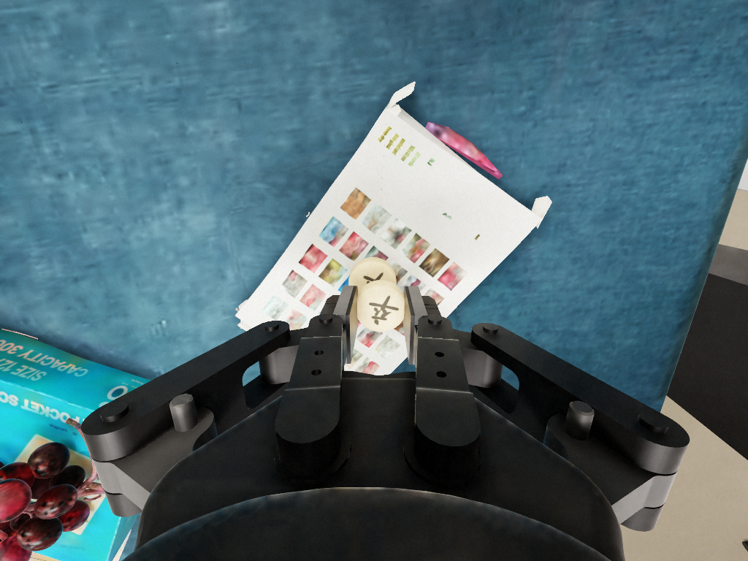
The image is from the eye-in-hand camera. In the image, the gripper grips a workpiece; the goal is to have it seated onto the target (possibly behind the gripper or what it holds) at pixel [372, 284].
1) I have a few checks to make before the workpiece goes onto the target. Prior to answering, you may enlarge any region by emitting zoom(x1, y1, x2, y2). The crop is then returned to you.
zoom(310, 240, 450, 380)
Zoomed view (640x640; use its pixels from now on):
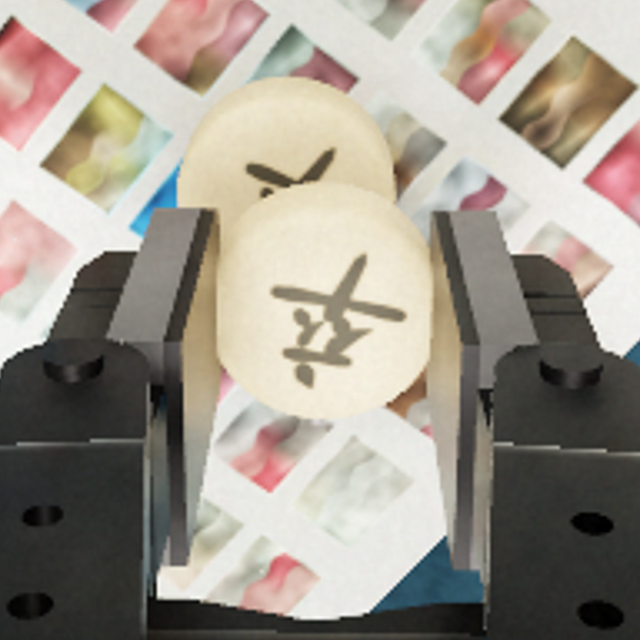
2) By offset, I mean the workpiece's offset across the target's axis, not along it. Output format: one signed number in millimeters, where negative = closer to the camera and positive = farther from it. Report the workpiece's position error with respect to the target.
7.8
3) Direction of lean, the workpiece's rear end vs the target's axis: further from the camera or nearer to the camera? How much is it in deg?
1 deg further
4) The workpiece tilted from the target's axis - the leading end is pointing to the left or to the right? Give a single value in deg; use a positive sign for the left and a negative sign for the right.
0
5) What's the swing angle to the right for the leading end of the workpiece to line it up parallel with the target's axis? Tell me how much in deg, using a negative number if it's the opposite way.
0
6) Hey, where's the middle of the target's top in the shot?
(285, 201)
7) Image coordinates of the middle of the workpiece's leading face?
(324, 283)
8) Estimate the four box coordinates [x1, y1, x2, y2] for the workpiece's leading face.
[213, 178, 434, 382]
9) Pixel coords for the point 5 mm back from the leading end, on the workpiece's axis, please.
(323, 301)
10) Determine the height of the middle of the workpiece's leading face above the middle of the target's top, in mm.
4.6
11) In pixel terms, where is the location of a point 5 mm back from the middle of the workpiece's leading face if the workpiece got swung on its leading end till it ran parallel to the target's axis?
(323, 300)
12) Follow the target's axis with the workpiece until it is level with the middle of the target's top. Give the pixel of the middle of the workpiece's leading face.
(324, 267)
